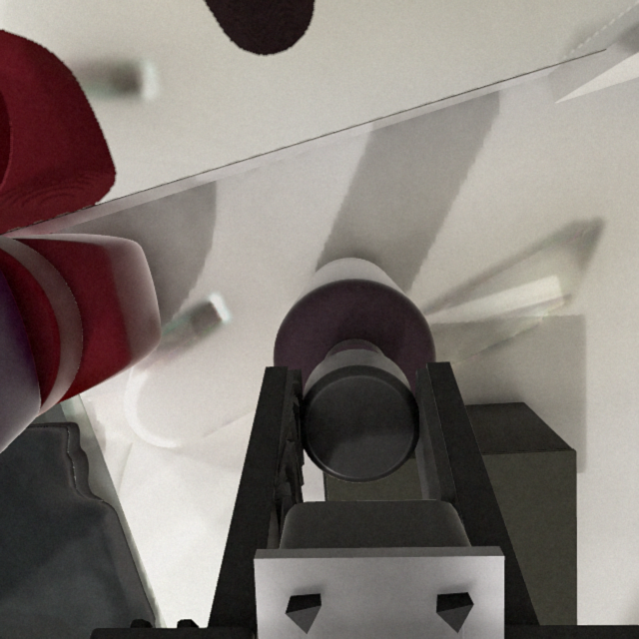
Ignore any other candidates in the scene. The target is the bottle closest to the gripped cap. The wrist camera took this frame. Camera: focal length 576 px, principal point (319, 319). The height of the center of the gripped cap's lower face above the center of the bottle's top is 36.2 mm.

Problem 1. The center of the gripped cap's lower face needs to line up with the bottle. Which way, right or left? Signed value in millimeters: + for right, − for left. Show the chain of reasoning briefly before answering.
Leading end at (357, 402), bottle at (355, 378)
Gap along the axis ≈ 36.2 mm
Pushed straight on, it lands at (355, 373)
Its miss has a component of 0.6 px left
Scale that way ≈ 2.68 px/mm
Offset = 0.6 / 2.68 = 0.2 mm
Answer: 0.2
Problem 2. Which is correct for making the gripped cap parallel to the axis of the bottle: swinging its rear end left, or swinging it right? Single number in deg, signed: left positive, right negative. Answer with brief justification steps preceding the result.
Leading end at (357, 402)
20 mm back along its center line: (359, 423)
If it were straight, that would be at (358, 423)
The difference has a component of 0.2 px right
At about 3.61 px/mm, that's 0.2 / 3.61 = 0.1 mm
Its rear end leans asin(0.1 / 20) = 0° that way
Answer: 0
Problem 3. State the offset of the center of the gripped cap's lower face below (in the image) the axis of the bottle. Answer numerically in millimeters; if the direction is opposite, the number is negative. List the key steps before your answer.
Leading end at (357, 402), bottle at (355, 378)
Gap along the axis ≈ 36.2 mm
Pushed straight on, it lands at (355, 373)
Its miss has a component of 5.1 px up in the image
Scale that way ≈ 2.6 px/mm
Offset = 5.1 / 2.6 = 2.0 mm
Answer: -2.0
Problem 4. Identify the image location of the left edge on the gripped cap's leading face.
(302, 401)
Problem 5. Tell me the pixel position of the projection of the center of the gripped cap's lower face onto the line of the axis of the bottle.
(357, 408)
